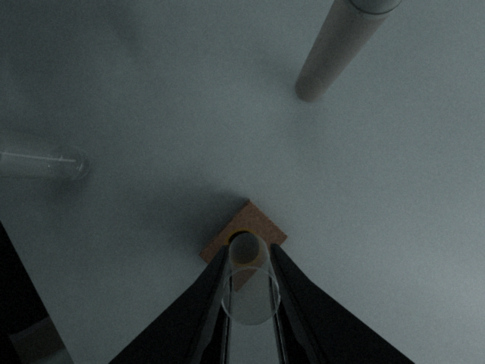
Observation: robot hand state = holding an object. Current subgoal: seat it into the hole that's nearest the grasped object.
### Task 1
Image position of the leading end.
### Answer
[248, 251]

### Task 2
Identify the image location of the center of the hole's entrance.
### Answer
[243, 247]

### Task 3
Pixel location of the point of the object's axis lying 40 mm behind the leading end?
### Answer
[250, 295]

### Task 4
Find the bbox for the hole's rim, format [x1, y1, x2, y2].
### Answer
[226, 230, 259, 263]

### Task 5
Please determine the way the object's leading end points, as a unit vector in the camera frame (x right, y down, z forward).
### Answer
[0.02, -0.02, 1.00]

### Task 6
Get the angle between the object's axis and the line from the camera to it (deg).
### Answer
23.1°

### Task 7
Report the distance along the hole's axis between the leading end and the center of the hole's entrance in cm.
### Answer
2.3 cm

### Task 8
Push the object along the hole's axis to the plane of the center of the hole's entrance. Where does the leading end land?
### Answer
[247, 240]

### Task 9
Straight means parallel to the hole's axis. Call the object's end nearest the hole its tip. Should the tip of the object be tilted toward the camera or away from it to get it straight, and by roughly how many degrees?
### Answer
Away from the camera, 3.5°

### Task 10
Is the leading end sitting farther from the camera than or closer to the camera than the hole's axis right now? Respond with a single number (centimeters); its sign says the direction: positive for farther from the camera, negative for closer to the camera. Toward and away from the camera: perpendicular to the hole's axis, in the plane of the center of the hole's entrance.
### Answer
-0.5

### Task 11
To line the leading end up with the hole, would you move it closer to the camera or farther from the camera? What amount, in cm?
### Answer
Farther, 0.5 cm
